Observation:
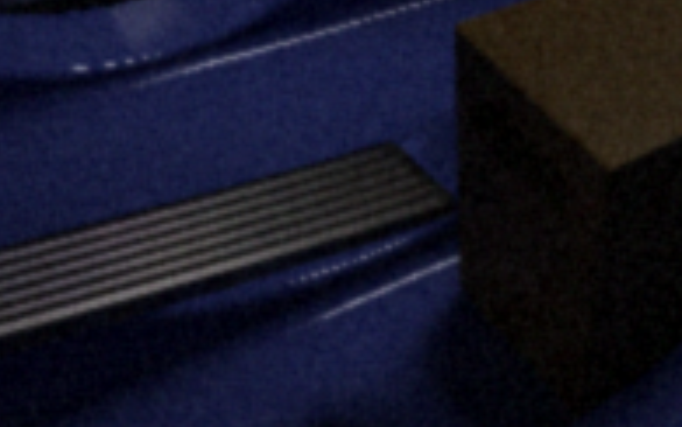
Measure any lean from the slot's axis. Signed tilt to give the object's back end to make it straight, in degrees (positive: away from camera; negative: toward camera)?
+13°
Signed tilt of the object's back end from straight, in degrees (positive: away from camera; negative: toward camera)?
-13°
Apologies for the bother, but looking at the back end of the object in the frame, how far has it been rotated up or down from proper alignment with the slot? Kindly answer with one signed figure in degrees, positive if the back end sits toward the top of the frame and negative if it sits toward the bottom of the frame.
+5°
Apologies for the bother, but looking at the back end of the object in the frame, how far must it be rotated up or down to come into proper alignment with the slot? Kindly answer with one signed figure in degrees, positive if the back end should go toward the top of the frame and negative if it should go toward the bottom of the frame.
-5°
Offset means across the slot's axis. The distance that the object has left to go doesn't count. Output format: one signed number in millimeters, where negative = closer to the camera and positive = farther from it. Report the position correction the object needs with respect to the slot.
-8.4
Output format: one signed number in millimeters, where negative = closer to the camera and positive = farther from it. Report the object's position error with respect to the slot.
8.4
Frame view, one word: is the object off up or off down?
up
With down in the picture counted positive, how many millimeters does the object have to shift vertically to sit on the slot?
2.7 mm
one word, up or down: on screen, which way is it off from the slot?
up
